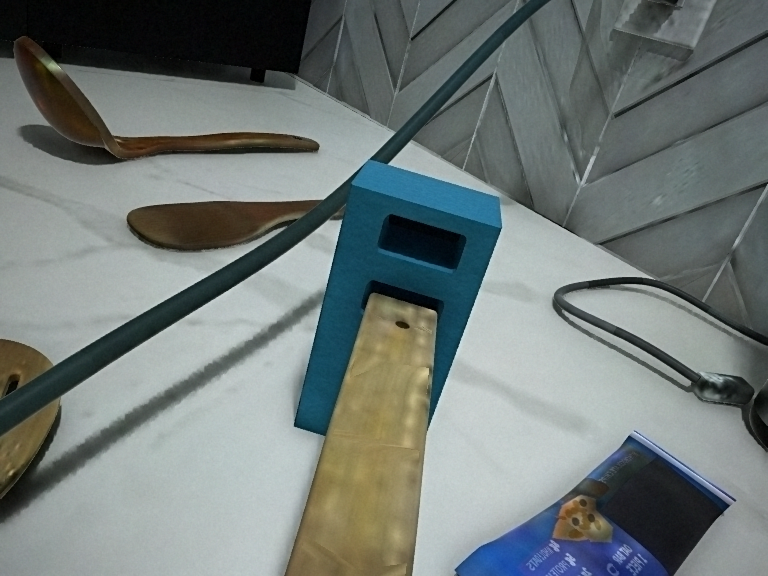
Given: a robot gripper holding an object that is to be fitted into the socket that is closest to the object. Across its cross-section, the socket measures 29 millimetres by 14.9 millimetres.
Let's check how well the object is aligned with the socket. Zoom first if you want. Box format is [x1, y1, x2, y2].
[260, 160, 540, 440]
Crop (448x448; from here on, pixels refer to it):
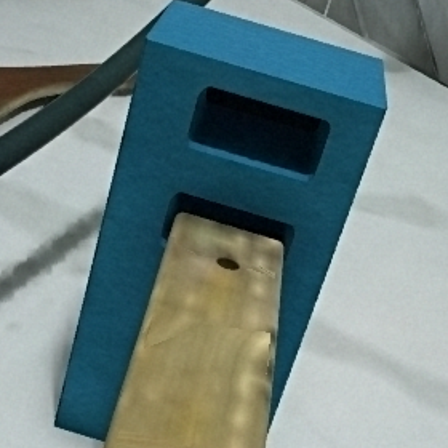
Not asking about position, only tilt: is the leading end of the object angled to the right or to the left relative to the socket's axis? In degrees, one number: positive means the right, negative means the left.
-1
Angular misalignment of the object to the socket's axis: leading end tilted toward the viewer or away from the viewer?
away
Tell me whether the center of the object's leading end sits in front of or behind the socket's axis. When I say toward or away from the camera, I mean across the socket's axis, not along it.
in front
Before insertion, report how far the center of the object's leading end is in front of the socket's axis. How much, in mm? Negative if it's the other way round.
2.2
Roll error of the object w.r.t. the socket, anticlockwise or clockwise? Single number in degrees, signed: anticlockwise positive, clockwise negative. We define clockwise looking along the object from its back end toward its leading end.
0
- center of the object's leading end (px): (225, 242)
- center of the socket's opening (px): (226, 236)
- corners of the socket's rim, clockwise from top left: (172, 189), (297, 226), (278, 281), (157, 245)
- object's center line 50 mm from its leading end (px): (197, 368)
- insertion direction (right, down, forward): [0.14, -0.42, 0.90]
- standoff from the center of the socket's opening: 7.3 mm
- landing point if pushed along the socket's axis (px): (229, 228)
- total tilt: 2°
